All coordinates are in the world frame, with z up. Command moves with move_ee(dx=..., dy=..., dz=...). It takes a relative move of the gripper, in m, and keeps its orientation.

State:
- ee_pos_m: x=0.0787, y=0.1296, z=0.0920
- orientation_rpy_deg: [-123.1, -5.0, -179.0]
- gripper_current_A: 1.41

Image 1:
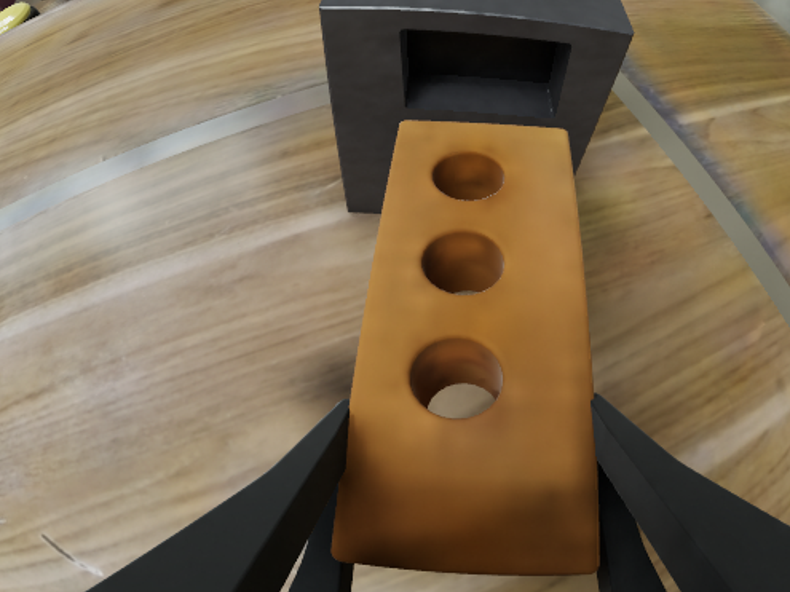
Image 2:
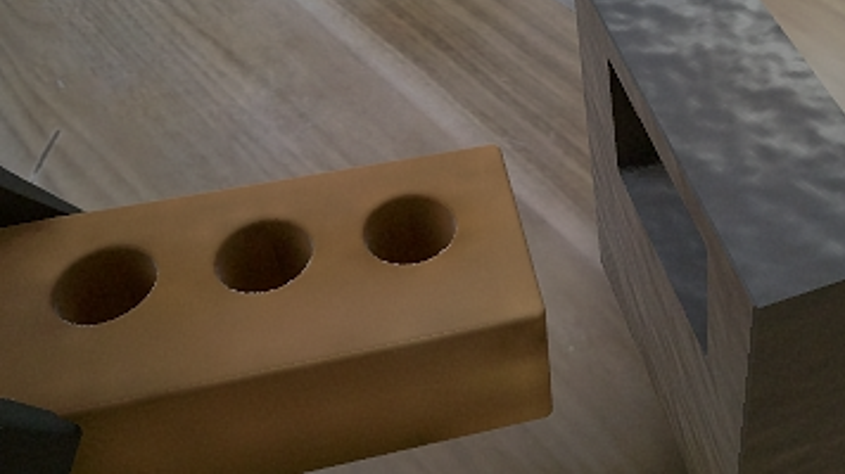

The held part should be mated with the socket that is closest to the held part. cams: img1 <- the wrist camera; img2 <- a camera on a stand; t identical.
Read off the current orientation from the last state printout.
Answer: [-123.1, -5.0, -179.0]
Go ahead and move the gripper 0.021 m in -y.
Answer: move_ee(dx=0.0000, dy=-0.0210, dz=0.0000)
